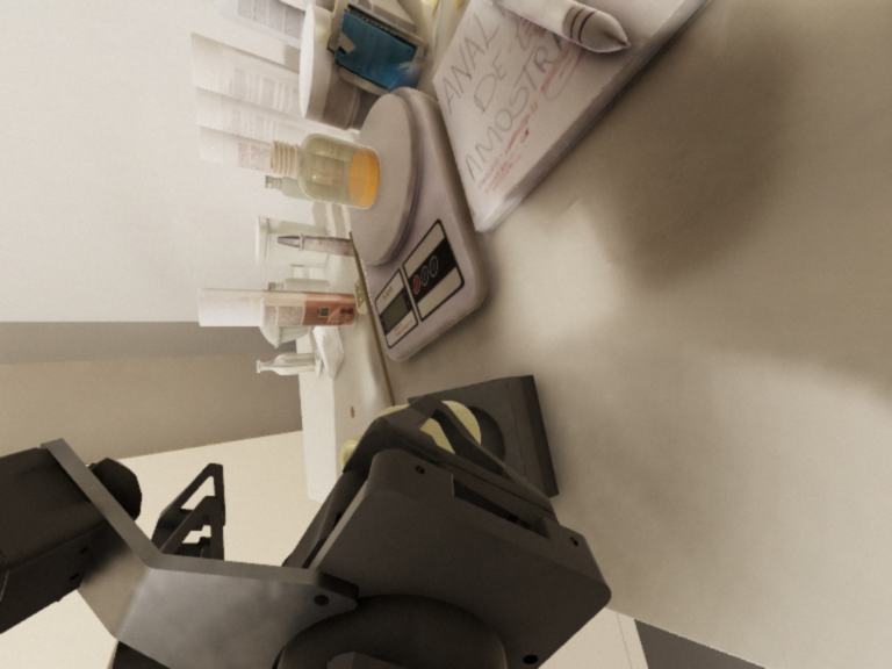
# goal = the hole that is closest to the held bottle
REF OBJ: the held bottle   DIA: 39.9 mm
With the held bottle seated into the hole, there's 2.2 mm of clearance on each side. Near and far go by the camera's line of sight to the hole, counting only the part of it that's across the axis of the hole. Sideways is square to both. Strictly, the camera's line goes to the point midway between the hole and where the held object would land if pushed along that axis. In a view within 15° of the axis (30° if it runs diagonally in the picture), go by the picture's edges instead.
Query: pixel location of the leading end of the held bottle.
x=452, y=435
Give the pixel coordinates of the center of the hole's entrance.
x=470, y=444
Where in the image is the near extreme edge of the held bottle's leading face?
x=480, y=426
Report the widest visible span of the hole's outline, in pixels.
80
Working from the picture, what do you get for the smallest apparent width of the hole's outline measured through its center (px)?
64
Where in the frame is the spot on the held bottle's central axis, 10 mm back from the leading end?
x=442, y=437
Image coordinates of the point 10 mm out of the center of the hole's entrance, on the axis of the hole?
x=460, y=447
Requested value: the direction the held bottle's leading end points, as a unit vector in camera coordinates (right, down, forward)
[0.57, 0.10, 0.82]
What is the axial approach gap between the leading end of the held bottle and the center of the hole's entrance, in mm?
6.1
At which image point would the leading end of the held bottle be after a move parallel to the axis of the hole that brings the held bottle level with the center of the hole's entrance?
x=458, y=433
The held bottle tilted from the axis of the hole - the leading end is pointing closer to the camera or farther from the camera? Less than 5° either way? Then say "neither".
neither
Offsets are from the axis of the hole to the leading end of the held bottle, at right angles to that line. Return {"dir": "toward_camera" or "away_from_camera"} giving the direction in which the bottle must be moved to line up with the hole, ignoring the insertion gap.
{"dir": "toward_camera"}
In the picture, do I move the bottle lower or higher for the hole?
Move it lower in the picture.
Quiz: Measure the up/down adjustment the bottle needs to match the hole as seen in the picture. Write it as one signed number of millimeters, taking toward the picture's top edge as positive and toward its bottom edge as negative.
-7.9 mm
